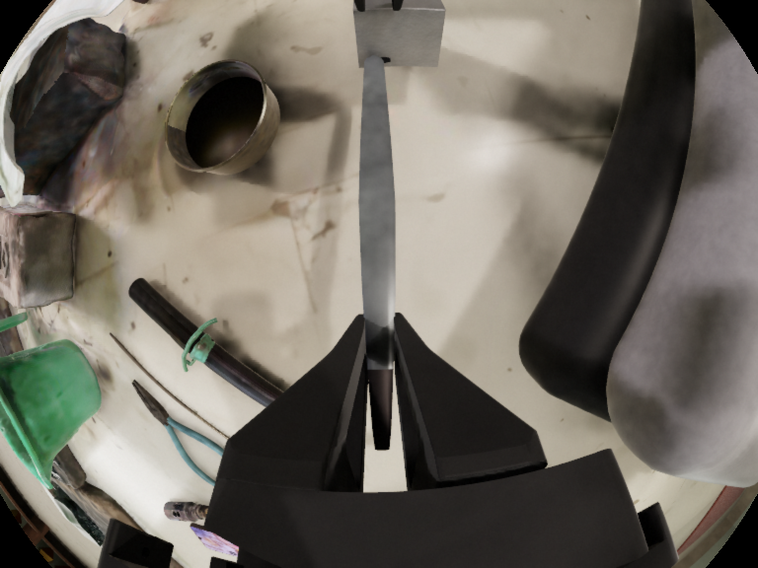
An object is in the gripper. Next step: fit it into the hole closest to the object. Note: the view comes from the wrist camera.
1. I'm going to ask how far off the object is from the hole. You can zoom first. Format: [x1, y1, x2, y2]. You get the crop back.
[310, 10, 410, 110]
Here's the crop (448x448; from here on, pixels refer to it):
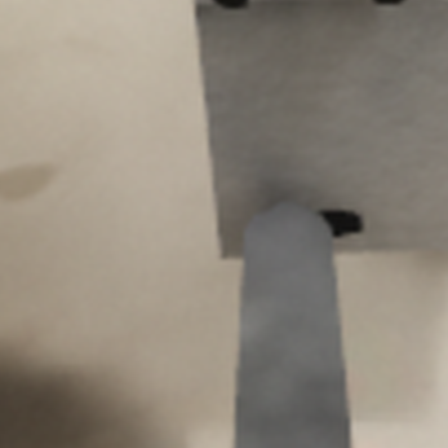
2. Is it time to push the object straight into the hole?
Not yet. Tilt the object's tail end 2.4° to the near side, pivoting on its leading end. Move the object 3.6 mm right and 2.9 mm to the far side. Then push it straight in.
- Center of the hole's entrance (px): (315, 224)
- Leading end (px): (287, 212)
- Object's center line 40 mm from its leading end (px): (292, 402)
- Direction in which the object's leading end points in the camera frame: [-0.02, -0.98, 0.19]
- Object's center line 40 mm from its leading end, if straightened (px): (294, 391)
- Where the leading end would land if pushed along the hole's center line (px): (287, 209)
